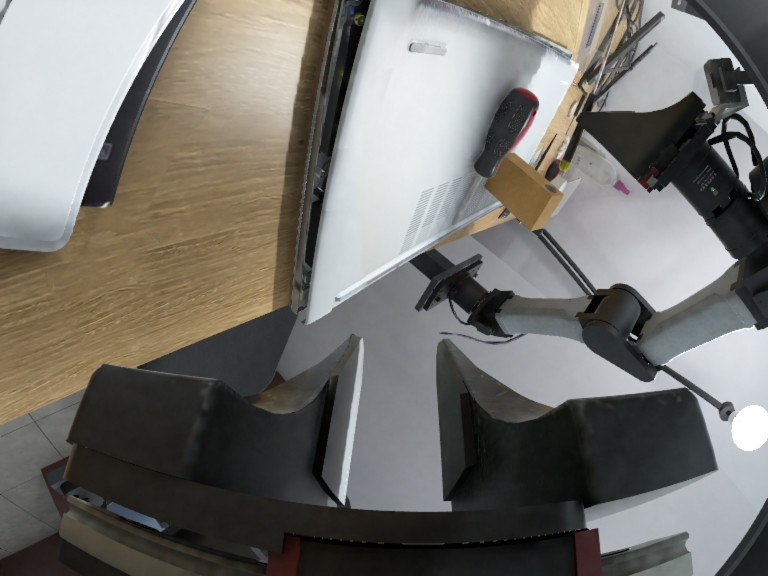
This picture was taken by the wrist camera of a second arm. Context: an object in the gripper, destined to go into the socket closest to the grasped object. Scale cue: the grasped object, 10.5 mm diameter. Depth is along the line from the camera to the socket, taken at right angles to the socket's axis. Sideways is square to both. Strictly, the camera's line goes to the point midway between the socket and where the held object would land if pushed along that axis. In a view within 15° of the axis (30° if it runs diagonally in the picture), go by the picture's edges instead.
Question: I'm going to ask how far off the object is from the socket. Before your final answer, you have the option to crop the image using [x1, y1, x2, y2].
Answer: [500, 120, 600, 220]
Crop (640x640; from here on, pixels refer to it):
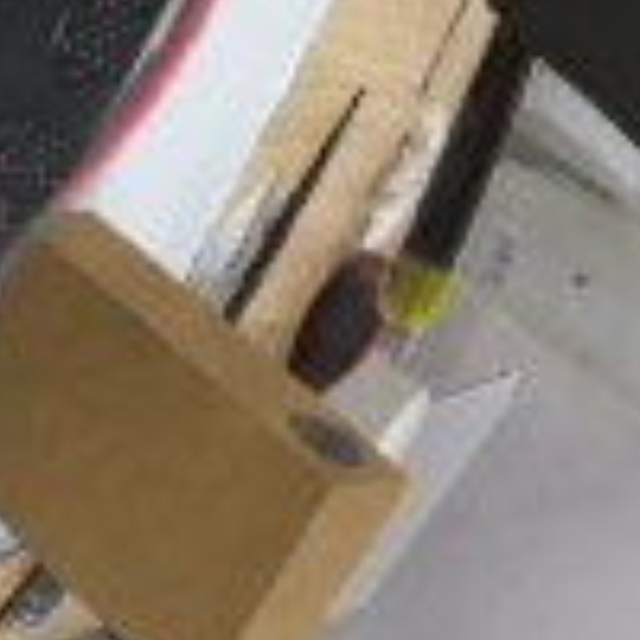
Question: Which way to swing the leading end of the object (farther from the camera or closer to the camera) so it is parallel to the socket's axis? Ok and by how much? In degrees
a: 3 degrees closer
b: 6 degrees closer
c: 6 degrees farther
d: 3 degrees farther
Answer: c
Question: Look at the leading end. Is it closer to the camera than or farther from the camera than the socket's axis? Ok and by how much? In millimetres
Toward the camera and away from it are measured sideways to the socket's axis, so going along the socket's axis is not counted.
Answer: Hard to tell from this view: probably between 1 mm closer and 12 mm farther. A closer look or another angle would help.
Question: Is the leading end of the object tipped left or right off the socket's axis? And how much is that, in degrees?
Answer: right, 7 degrees
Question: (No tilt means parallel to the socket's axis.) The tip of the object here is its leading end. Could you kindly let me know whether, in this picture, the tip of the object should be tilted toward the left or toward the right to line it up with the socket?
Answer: The tip should be tilted toward the left.
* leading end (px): (399, 320)
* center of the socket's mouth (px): (326, 439)
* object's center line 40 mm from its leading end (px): (492, 98)
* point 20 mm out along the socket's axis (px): (383, 342)
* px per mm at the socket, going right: 6.1
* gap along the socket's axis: 24 mm
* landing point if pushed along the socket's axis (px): (332, 435)
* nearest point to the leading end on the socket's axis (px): (394, 324)
